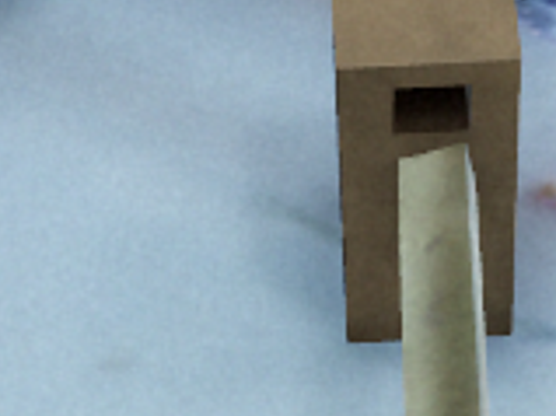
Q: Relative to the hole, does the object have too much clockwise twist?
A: No.

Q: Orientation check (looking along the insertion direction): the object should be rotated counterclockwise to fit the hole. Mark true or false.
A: False

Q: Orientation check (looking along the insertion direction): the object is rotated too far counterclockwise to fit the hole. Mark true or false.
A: True

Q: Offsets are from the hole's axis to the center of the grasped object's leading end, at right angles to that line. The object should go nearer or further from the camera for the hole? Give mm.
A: Further, 2.3 mm.

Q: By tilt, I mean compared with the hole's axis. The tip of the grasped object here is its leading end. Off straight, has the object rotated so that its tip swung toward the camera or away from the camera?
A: Away from the camera

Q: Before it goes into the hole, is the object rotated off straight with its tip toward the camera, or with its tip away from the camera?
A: It's rotated with its tip away from the camera.
